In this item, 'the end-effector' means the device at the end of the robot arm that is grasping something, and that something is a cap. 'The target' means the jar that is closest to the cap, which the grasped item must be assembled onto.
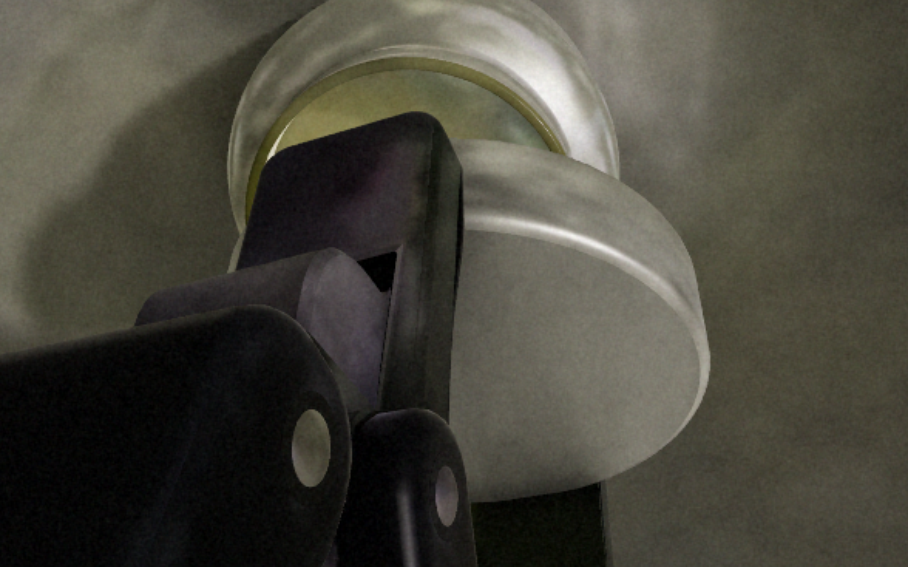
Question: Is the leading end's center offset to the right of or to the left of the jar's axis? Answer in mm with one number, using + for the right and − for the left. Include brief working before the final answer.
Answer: Leading end at (460, 313), jar at (411, 229)
Gap along the axis ≈ 34.2 mm
Pushed straight on, it lands at (466, 232)
Its miss has a component of 54.6 px to the right
Scale that way ≈ 5.71 px/mm
Offset = 54.6 / 5.71 = 9.6 mm
Final answer: 9.6
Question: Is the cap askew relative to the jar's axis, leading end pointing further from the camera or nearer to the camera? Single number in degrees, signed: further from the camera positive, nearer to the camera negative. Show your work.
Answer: Leading end at (460, 313)
10 mm back along its center line: (458, 373)
If it were straight, that would be at (458, 346)
The difference has a component of 30.8 px further from the camera
At about 6.84 px/mm, that's 30.8 / 6.84 = 4.5 mm
Its rear end leans asin(4.5 / 10) = 27° that way, so its leading end points nearer to the camera
Final answer: -27
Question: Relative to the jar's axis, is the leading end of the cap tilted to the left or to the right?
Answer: left
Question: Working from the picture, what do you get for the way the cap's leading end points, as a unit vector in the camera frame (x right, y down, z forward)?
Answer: [0.04, -0.75, 0.66]
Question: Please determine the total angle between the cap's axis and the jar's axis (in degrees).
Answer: 27°
